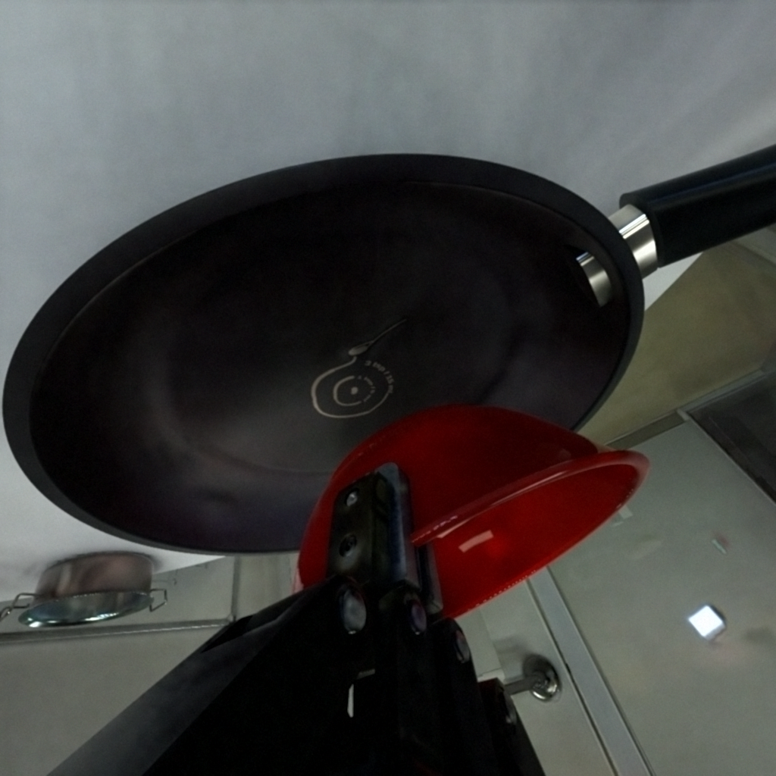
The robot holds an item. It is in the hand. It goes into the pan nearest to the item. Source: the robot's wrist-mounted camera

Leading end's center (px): (416, 469)
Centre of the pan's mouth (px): (377, 456)
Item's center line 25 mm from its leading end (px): (439, 513)
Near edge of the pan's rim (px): (277, 198)
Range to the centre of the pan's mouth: 21.2 cm
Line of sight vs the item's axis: 63.9°
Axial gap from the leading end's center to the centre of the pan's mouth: 23.5 mm
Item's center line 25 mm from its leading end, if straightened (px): (432, 516)
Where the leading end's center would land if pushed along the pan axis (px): (403, 432)

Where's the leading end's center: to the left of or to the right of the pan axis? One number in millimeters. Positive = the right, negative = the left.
18.2

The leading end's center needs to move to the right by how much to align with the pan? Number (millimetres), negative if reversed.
-18.2

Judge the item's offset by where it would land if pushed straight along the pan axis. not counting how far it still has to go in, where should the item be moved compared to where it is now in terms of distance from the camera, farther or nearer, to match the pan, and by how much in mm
farther, 18.3 mm

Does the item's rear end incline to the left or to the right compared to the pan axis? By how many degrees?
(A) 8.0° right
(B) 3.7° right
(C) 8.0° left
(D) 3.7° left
A

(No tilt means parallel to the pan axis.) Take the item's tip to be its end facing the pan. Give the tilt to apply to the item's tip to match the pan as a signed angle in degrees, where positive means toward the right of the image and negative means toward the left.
+8.0°

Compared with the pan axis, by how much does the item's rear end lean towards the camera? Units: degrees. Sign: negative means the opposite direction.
2.8

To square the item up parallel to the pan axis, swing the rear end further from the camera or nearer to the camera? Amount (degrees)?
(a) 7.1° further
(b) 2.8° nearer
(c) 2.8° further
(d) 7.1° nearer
c
